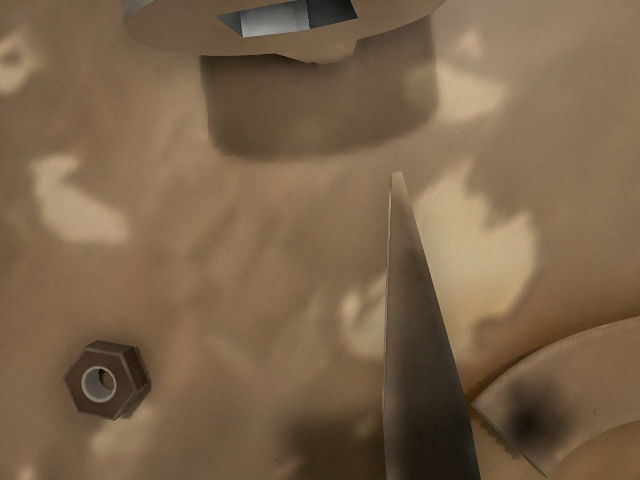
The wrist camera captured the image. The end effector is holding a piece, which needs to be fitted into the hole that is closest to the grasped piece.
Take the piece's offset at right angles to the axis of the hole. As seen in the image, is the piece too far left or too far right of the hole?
Too far right
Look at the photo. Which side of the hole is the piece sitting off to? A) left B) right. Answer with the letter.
B
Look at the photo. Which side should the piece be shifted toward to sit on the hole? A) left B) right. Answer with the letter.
A
